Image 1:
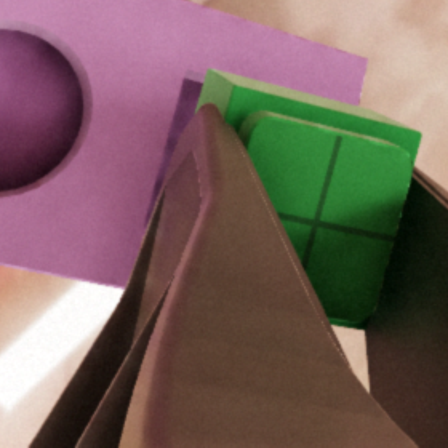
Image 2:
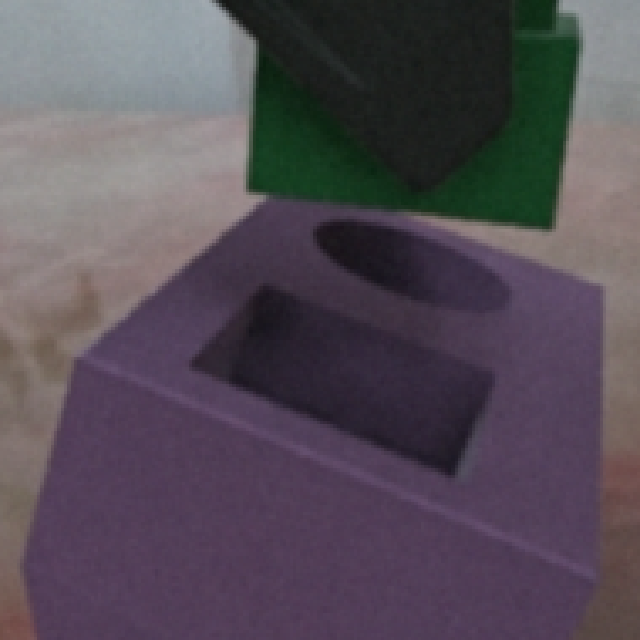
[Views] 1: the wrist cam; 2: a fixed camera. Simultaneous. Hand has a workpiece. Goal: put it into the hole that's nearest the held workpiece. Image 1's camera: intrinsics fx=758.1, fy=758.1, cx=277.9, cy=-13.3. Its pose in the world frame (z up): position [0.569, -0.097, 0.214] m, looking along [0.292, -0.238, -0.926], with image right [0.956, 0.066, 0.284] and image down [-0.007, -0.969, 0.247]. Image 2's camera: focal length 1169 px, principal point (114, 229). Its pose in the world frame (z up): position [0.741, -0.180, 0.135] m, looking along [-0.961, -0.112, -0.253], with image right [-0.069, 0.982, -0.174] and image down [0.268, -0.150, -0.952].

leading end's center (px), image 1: (268, 178)
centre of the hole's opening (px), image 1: (240, 168)
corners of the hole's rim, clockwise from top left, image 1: (186, 68), (328, 110), (294, 266), (141, 232)
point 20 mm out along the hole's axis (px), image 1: (275, 172)
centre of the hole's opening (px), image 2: (352, 370)
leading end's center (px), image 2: (410, 180)
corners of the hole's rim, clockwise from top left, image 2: (262, 283), (496, 374), (469, 484), (186, 366)
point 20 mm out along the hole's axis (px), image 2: (406, 221)
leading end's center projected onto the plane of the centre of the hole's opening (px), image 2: (346, 359)
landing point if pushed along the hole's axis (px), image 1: (227, 171)
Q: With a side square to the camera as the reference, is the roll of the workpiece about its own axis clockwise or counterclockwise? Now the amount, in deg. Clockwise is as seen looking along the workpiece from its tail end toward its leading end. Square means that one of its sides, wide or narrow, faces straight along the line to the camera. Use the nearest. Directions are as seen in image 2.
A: clockwise, 5°
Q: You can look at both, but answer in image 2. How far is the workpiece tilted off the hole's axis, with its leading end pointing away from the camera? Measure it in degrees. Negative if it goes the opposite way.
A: -1
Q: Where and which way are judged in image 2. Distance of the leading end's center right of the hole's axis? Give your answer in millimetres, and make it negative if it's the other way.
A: -1.1
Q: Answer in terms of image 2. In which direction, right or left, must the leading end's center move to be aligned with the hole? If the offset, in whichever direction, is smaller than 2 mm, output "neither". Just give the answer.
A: neither
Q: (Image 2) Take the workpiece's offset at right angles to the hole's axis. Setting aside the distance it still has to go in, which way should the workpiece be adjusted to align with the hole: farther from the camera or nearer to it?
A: Nearer
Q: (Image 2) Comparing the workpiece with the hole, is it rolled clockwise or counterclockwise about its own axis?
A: counterclockwise
